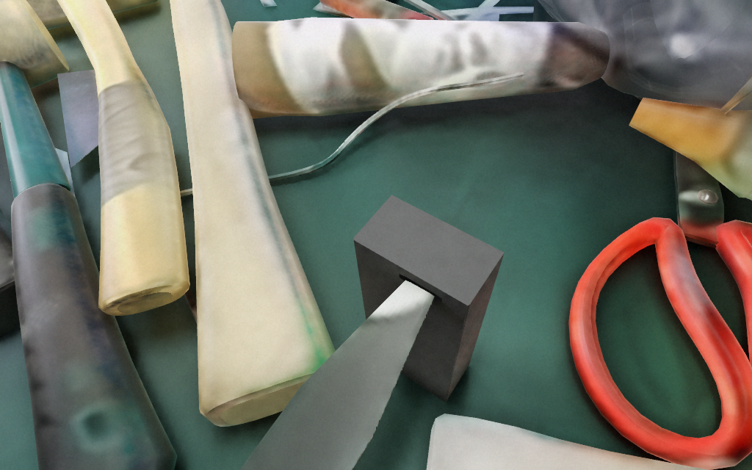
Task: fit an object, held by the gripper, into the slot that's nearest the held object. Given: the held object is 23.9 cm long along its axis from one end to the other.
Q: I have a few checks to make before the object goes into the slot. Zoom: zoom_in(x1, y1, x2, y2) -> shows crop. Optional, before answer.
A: zoom_in(270, 230, 450, 410)
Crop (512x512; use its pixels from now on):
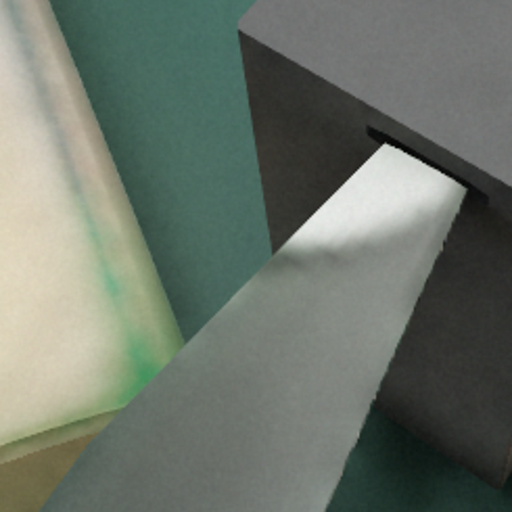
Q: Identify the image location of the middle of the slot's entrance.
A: [426, 166]
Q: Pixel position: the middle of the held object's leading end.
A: [425, 166]
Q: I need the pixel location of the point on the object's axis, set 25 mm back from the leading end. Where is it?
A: [266, 422]
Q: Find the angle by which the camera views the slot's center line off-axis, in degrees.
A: 65°
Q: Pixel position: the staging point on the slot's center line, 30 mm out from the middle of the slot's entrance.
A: [208, 458]
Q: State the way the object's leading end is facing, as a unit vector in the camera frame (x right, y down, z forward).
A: [0.53, -0.74, 0.42]
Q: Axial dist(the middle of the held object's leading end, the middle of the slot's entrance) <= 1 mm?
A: Yes
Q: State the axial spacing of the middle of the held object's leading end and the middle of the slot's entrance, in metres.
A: 0.000 m
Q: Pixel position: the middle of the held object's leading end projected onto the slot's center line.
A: [425, 166]
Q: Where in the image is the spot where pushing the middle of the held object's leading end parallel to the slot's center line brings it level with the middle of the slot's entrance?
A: [426, 166]
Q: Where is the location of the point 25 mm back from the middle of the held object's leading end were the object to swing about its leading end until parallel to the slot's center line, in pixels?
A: [247, 405]
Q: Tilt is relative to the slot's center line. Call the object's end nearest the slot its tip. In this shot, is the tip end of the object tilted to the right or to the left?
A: It's tilted to the left.
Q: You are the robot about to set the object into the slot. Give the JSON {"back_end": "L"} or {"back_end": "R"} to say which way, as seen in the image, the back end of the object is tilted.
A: {"back_end": "R"}
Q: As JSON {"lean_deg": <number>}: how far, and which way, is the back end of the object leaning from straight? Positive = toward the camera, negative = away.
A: {"lean_deg": -2}
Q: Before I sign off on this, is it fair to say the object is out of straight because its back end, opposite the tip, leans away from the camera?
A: Yes
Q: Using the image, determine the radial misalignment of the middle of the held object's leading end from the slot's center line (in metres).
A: 0.000 m
